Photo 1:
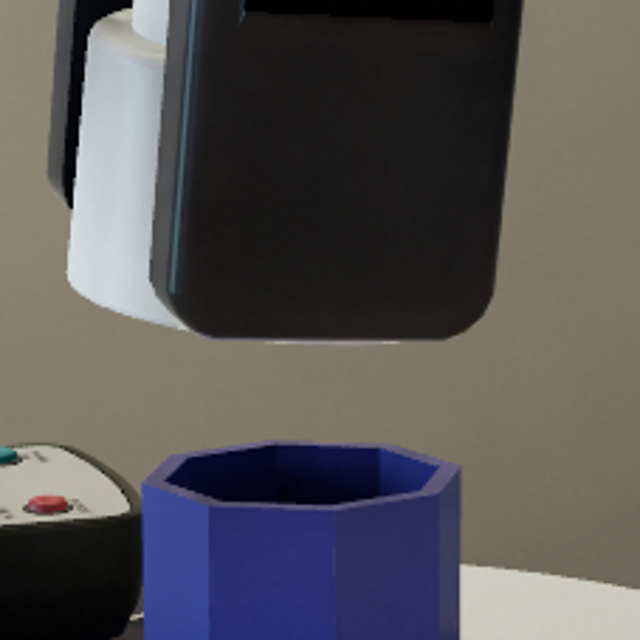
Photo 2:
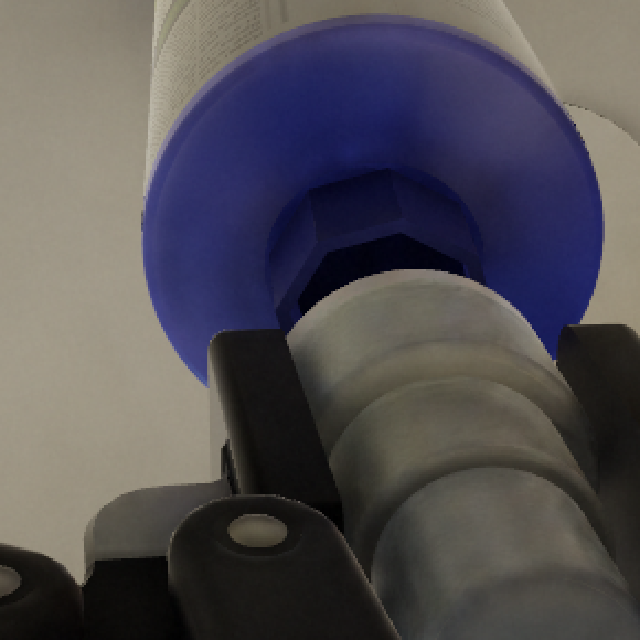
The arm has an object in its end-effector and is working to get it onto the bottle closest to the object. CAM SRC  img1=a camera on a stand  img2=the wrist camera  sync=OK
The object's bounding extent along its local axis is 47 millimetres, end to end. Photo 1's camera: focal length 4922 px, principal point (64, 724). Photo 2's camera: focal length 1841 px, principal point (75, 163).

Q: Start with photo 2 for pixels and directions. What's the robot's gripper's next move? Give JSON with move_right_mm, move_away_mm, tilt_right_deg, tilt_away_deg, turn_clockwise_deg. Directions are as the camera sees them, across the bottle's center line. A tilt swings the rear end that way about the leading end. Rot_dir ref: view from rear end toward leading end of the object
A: {"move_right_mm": -0.1, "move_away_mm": -2.5, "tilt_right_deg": -5, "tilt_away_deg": 5, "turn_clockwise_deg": 0}
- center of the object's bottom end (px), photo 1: (267, 297)
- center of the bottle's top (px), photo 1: (302, 472)
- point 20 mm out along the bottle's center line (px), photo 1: (296, 186)
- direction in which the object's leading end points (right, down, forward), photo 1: [-0.08, 0.95, 0.31]
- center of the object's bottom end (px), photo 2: (406, 405)
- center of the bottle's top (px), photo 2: (386, 321)
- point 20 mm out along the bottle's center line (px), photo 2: (409, 422)
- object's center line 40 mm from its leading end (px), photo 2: (507, 624)
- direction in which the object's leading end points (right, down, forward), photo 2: [-0.01, -0.28, 0.96]
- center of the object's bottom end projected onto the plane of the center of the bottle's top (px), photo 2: (392, 343)
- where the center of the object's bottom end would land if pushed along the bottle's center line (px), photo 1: (270, 477)
